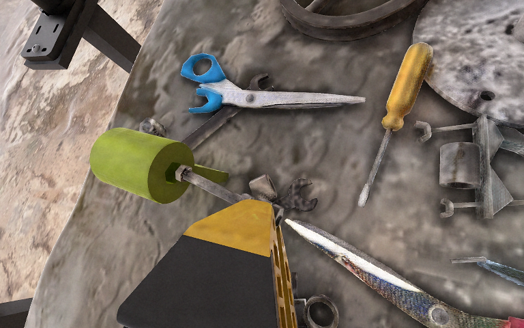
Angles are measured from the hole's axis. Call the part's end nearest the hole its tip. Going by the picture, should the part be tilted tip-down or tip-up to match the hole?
tip-down
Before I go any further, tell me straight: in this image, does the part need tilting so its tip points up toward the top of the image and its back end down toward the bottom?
No
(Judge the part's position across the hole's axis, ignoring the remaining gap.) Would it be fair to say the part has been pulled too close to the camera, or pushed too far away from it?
pulled
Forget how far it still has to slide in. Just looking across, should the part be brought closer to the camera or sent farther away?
farther away
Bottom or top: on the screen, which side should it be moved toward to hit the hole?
bottom
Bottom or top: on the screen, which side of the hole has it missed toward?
top
